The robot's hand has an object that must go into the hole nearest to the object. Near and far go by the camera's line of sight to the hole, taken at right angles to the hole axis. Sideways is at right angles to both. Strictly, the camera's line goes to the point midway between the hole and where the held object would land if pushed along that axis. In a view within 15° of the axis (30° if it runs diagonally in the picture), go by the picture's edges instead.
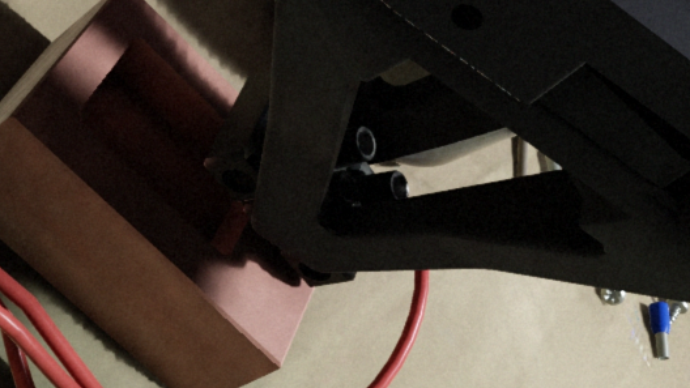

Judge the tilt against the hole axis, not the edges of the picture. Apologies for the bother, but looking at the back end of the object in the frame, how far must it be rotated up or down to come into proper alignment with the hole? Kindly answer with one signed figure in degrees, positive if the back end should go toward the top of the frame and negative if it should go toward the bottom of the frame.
+14°
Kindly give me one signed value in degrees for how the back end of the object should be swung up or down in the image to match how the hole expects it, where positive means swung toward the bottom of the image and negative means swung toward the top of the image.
-14°
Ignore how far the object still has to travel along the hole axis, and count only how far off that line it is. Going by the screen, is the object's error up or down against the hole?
The error is down on the screen.
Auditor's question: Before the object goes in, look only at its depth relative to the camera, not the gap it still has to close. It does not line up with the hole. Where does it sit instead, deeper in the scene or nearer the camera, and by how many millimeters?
Deeper in the scene, 7.9 mm
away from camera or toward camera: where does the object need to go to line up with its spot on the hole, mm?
toward camera, 7.9 mm
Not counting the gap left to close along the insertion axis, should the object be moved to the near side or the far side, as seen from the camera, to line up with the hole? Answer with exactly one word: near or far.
near
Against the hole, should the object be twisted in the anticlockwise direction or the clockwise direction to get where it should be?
clockwise
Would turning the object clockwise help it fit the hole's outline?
Yes.
